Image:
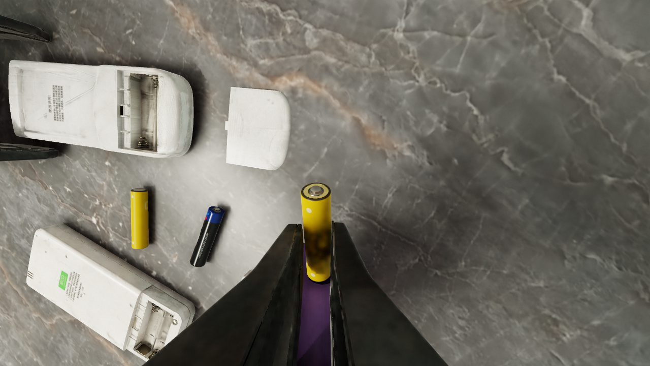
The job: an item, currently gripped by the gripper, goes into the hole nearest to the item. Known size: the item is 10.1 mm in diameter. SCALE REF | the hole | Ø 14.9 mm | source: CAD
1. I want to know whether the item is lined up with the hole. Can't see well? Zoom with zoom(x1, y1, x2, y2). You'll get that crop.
zoom(240, 210, 380, 350)
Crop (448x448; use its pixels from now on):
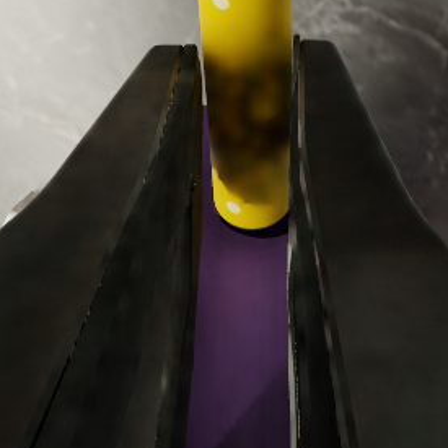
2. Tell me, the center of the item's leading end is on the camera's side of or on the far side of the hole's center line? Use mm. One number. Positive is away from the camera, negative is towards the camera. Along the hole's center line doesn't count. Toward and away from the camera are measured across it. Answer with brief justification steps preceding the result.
Leading end at (253, 201), hole at (264, 189)
Gap along the axis ≈ 2.4 mm
Pushed straight in, it lands at (253, 213)
Its miss has a component of 23.5 px towards the camera
Scale that way ≈ 6.38 px/mm
Offset = 23.5 / 6.38 = 3.7 mm
Answer: -3.7
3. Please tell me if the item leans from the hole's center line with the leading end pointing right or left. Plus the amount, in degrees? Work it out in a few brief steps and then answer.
Leading end at (253, 201)
30 mm back along its center line: (246, 29)
If it were straight, that would be at (247, 34)
The difference has a component of 0.8 px left
At about 9.08 px/mm, that's 0.8 / 9.08 = 0.1 mm
Its back end leans asin(0.1 / 30) = 0° that way
Answer: 0 degrees
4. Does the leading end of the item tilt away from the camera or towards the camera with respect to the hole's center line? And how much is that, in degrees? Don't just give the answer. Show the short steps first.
If it were straight, the item would be seen about 36° from end-on
It's seen about 37° from end-on
Its back end leans 37 - 36 = 1° away from the camera, so its leading end points towards the camera
Answer: 1 degree towards
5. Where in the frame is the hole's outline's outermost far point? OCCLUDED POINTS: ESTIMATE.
(262, 144)
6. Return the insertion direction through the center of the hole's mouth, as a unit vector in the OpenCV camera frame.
[0.01, 0.81, 0.59]
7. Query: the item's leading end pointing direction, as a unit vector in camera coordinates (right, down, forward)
[0.01, 0.82, 0.57]
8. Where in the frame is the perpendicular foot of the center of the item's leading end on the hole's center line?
(264, 177)
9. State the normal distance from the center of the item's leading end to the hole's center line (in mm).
4.0
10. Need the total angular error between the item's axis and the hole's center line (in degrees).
2
